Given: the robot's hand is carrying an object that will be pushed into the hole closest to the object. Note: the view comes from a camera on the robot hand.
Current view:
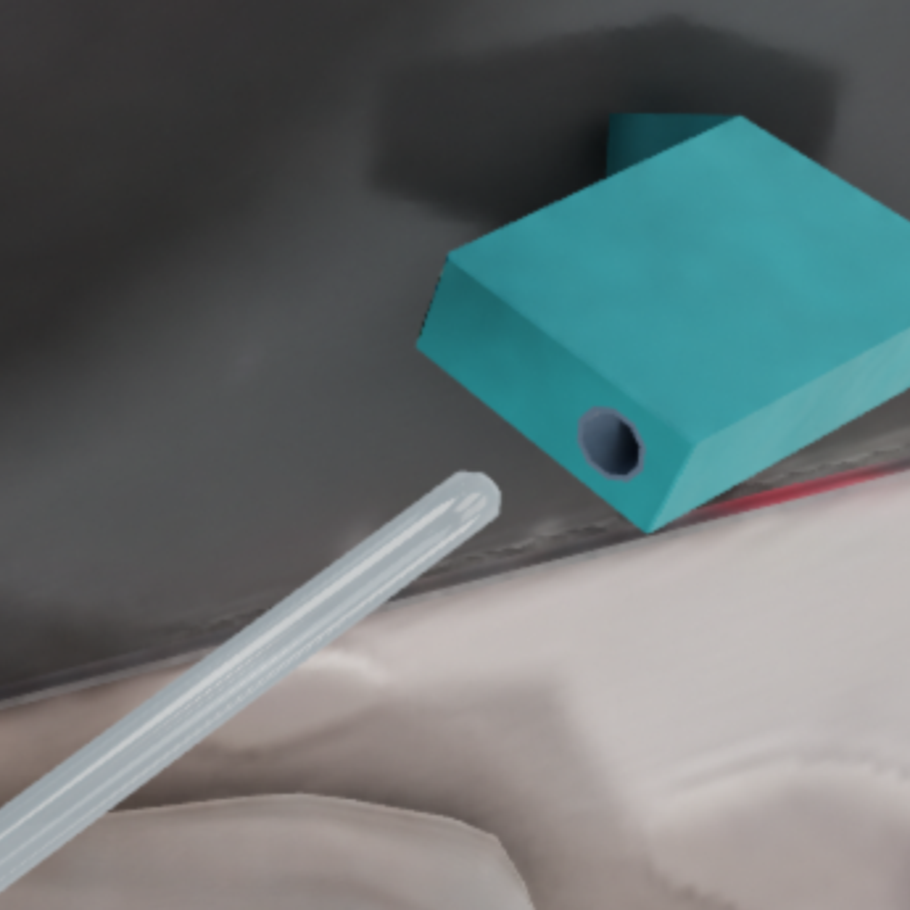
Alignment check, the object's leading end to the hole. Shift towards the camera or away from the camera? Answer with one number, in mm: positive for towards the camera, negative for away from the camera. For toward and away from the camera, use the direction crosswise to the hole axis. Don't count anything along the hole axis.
+1.7

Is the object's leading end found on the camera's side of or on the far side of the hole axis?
far side

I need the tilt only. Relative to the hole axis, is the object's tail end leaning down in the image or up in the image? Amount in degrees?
down, 7.2°

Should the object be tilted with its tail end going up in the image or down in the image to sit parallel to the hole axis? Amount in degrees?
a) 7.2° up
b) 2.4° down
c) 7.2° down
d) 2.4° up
a

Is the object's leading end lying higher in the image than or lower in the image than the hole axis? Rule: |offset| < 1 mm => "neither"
higher

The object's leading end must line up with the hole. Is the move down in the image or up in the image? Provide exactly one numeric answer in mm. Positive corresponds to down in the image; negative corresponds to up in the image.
+2.3

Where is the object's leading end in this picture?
(486, 487)

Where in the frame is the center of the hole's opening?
(610, 444)

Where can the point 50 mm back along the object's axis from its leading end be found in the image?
(180, 716)

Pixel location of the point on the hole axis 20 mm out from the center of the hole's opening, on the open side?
(487, 510)

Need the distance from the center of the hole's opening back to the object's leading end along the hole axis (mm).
16.9 mm

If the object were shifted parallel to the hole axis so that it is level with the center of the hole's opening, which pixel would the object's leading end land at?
(590, 432)

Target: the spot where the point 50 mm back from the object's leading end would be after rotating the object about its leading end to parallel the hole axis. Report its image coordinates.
(148, 665)
